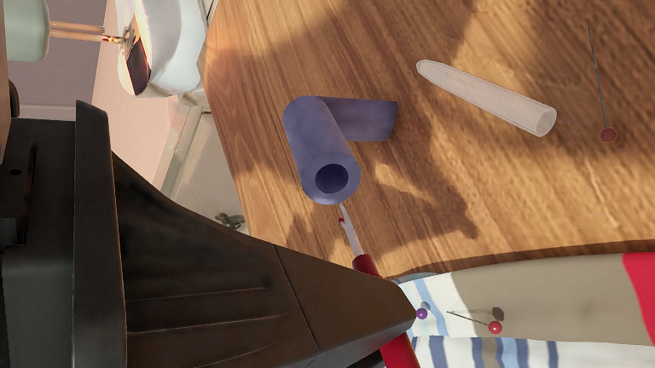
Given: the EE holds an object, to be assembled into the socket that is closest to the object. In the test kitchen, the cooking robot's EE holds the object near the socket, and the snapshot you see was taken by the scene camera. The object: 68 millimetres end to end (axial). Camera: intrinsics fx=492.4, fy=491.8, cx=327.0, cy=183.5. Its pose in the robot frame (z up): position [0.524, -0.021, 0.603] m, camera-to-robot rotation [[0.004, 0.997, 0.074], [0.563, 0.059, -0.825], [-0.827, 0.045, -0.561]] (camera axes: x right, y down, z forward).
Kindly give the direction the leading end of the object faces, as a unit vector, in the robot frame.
[-0.50, -0.81, -0.30]

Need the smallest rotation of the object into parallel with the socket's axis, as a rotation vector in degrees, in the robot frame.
[1, -2, 4]

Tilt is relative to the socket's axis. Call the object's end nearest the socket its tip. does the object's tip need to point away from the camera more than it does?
yes

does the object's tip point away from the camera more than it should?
no

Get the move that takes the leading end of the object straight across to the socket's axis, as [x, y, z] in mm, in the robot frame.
[0.5, 0.1, -0.9]

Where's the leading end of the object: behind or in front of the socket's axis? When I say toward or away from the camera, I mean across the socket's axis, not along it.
in front

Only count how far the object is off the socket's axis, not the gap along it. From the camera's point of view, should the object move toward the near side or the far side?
Toward the far side.

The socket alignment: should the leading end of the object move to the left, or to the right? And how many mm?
0.6 mm right
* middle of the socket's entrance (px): (331, 179)
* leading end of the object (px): (338, 199)
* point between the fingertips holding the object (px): (400, 323)
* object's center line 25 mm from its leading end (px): (359, 252)
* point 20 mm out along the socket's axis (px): (345, 210)
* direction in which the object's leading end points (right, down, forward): [-0.21, -0.56, 0.80]
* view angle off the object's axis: 38.8 degrees
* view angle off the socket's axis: 32.0 degrees
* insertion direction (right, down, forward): [-0.20, -0.50, 0.85]

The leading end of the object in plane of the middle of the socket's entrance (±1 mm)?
no
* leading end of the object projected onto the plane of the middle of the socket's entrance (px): (329, 177)
